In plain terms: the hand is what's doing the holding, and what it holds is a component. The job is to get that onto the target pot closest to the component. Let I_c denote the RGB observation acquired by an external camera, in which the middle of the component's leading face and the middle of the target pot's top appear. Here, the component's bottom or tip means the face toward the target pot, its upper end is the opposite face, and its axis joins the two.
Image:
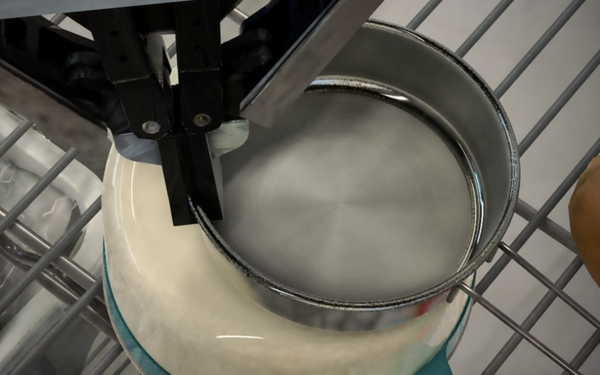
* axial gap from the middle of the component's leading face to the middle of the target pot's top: 14.0 mm
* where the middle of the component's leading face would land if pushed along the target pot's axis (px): [338, 226]
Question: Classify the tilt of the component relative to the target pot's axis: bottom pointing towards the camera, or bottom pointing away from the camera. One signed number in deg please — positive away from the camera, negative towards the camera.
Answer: -1
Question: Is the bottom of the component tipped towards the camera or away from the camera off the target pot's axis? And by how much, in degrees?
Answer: 1° towards
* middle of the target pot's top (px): [294, 180]
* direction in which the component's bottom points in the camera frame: [-0.07, 0.51, 0.86]
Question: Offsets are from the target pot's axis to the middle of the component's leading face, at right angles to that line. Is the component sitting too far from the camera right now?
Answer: No
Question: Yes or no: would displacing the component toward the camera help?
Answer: No
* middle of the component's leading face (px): [341, 205]
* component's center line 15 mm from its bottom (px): [346, 180]
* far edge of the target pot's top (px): [307, 33]
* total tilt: 3°
